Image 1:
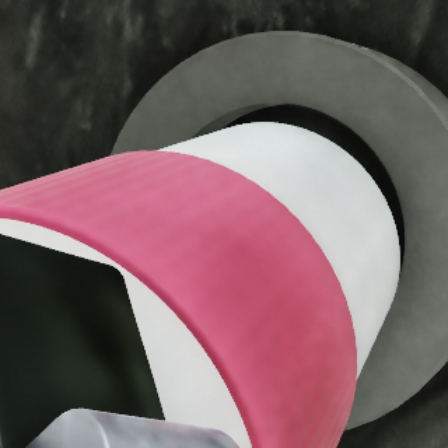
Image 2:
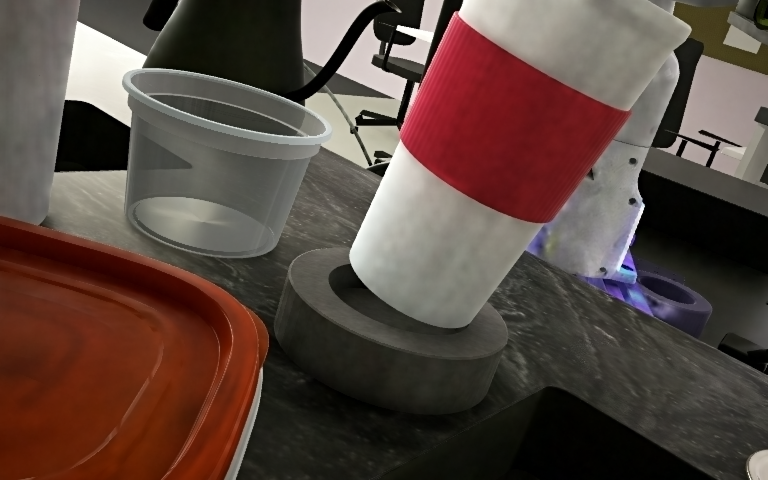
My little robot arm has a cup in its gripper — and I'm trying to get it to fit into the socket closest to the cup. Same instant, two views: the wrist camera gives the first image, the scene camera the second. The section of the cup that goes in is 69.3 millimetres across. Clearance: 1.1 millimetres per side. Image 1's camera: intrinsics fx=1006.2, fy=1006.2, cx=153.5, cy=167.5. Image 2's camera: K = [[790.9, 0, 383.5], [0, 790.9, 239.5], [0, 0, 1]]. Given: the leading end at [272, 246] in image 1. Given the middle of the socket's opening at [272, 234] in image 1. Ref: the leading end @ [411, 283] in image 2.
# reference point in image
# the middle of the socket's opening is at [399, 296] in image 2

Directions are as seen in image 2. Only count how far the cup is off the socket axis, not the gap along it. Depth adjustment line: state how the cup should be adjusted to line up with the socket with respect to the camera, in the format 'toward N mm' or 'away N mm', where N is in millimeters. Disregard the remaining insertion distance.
toward 1.9 mm
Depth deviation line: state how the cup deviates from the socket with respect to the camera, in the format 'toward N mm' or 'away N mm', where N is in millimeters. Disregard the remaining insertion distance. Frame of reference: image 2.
away 1.9 mm
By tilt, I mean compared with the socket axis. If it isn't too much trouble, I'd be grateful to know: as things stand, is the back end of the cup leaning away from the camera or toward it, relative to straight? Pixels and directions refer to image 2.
Toward
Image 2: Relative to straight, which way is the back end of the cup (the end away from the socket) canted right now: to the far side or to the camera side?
Camera side
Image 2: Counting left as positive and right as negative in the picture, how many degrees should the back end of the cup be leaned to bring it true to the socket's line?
11°
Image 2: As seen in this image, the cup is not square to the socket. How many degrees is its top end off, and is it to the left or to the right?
11 degrees, to the right
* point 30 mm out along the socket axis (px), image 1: [230, 244]
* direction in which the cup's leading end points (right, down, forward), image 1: [0.44, -0.22, 0.87]
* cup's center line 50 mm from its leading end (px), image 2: [462, 198]
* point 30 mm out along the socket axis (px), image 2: [418, 240]
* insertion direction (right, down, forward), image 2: [-0.29, 0.90, 0.32]
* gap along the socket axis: 7.5 mm
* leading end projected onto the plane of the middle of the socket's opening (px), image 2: [406, 297]
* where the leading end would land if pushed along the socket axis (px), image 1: [282, 244]
